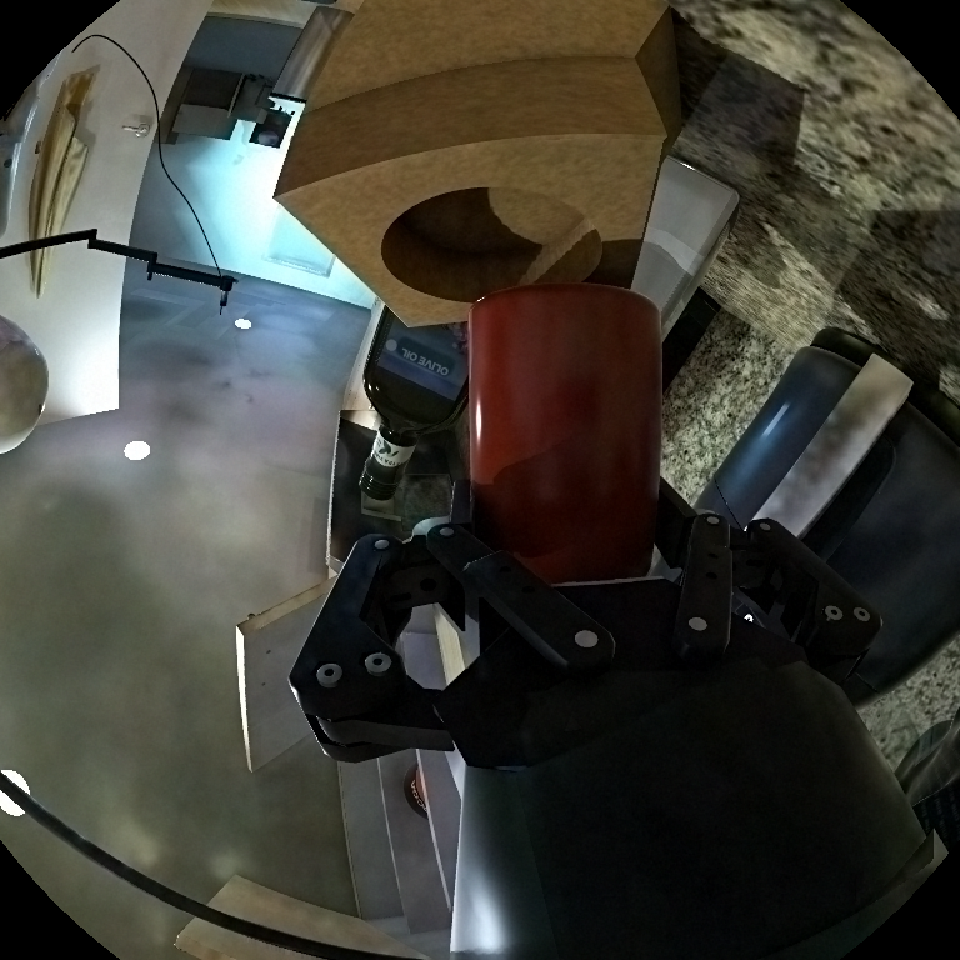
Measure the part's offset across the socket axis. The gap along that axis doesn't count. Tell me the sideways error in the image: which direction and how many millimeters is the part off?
Right, 25 mm
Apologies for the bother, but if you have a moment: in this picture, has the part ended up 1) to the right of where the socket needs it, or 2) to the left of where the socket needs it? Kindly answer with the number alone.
1
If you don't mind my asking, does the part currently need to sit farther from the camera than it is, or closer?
closer
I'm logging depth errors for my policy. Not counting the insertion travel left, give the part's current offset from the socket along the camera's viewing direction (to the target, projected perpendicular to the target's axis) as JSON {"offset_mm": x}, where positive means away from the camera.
{"offset_mm": 23}
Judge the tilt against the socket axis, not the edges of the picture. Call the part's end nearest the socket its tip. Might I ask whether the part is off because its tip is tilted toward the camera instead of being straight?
Yes
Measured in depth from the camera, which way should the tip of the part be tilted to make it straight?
Away from the camera
